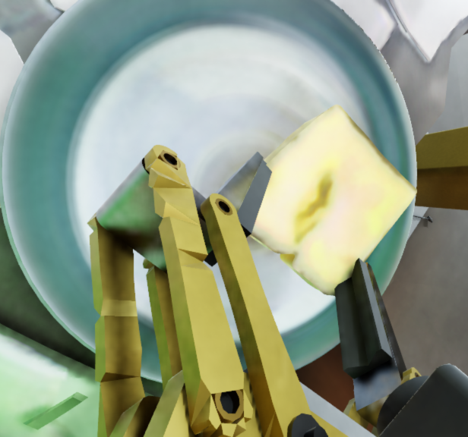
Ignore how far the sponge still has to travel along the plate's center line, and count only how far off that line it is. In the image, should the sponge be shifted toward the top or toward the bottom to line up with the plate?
Toward the bottom
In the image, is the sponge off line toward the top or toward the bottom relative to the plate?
Toward the top
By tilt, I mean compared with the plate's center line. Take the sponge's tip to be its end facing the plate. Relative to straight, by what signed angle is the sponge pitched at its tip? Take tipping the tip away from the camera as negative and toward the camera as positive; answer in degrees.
-2°
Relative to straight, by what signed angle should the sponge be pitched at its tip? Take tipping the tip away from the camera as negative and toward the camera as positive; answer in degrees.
+2°
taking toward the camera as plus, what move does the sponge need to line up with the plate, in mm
+17.6 mm
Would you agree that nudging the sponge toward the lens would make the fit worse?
No
